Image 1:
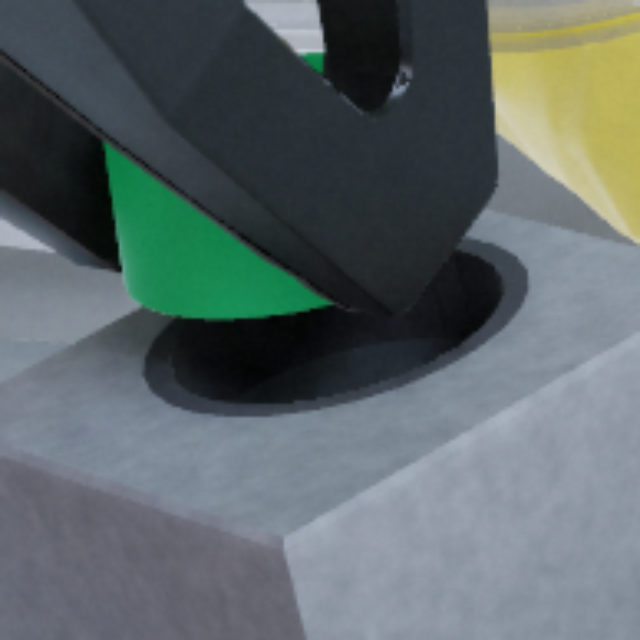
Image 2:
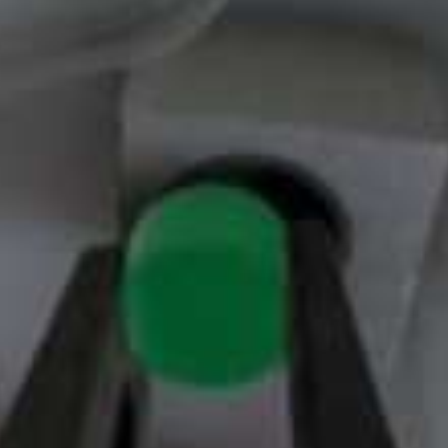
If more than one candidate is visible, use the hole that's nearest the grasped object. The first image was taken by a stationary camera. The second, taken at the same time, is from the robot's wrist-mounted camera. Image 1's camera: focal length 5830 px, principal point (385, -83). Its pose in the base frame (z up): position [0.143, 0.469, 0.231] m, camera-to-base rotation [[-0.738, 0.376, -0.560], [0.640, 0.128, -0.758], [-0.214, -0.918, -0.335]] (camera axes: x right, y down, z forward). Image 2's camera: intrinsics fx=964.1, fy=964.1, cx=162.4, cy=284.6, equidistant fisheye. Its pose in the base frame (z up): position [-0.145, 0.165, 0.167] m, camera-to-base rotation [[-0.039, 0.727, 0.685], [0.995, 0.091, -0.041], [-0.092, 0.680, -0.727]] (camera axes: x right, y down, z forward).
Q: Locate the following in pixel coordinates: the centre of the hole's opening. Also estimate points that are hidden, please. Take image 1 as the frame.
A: (336, 323)
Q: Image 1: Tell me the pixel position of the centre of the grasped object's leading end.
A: (279, 265)
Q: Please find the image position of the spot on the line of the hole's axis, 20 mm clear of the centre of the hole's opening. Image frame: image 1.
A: (271, 57)
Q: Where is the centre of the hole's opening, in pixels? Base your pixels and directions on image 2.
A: (249, 242)
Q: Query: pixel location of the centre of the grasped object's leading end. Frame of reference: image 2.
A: (211, 260)
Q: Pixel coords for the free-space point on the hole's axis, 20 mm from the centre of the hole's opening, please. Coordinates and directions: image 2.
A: (244, 359)
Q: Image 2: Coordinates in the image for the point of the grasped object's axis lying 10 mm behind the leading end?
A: (207, 309)
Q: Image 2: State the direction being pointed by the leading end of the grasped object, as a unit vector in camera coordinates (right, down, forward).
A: [0.09, -0.59, 0.81]
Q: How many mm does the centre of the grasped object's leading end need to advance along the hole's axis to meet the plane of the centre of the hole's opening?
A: 3.7 mm
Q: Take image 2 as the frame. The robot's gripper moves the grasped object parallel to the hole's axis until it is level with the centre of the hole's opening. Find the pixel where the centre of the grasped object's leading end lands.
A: (213, 240)
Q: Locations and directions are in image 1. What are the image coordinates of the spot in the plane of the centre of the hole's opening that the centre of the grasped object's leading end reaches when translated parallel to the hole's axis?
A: (291, 313)
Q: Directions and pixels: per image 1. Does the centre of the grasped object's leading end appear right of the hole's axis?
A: No
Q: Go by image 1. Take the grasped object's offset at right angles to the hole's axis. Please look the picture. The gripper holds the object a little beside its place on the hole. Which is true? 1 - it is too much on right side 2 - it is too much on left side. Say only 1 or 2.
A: 2
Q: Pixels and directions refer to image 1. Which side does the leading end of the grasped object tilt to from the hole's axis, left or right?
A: Left
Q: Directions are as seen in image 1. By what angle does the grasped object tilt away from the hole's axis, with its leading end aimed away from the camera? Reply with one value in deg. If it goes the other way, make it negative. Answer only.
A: -4
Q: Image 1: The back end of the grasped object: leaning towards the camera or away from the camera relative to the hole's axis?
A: Away
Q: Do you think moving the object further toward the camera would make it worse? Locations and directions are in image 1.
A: No
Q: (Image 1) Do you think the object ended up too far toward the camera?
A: No
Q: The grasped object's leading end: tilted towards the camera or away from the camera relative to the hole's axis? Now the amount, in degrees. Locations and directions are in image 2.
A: 7 degrees away
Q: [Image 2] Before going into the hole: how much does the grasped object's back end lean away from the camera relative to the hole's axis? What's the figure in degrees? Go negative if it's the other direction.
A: -7
